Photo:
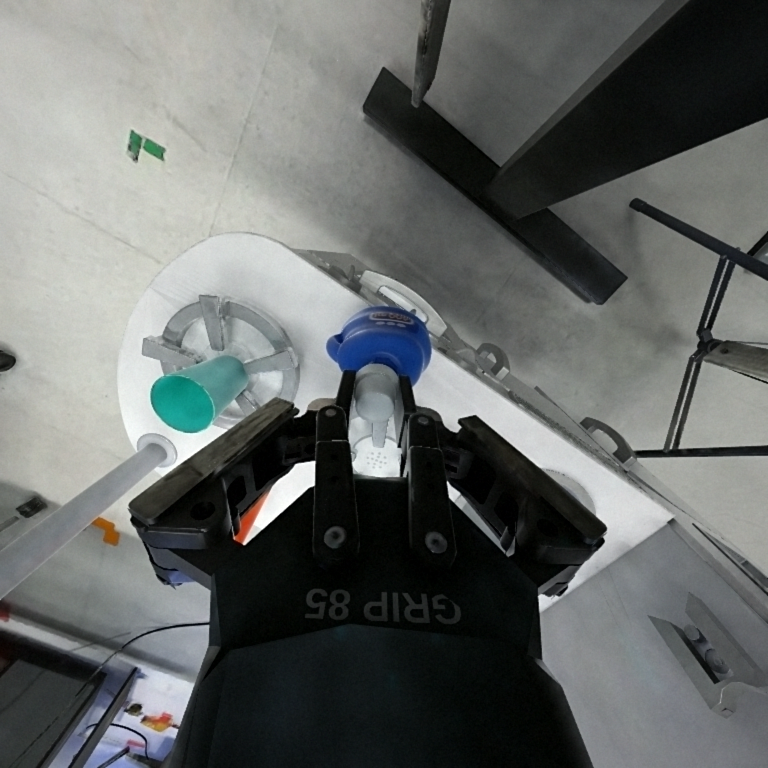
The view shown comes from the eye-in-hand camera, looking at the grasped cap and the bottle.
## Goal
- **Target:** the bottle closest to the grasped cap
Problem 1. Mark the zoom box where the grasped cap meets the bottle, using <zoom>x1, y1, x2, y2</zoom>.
<zoom>330, 340, 430, 440</zoom>
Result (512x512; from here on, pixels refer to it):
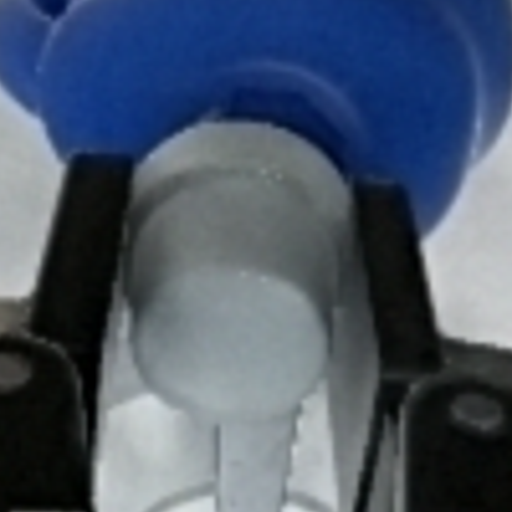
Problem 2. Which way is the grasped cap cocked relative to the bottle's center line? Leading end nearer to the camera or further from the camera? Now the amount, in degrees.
9° nearer
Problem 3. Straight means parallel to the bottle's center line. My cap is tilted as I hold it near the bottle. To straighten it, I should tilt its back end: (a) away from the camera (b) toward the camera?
b
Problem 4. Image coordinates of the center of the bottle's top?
[261, 189]
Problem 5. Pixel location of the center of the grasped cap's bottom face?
[237, 221]
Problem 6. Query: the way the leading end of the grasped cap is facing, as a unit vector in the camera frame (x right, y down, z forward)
[0.02, -0.53, 0.85]
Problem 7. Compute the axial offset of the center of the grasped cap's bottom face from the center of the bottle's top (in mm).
9.1
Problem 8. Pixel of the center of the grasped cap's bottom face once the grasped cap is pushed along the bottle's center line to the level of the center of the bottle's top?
[244, 191]
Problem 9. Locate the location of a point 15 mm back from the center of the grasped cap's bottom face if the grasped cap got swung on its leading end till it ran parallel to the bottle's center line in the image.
[225, 277]
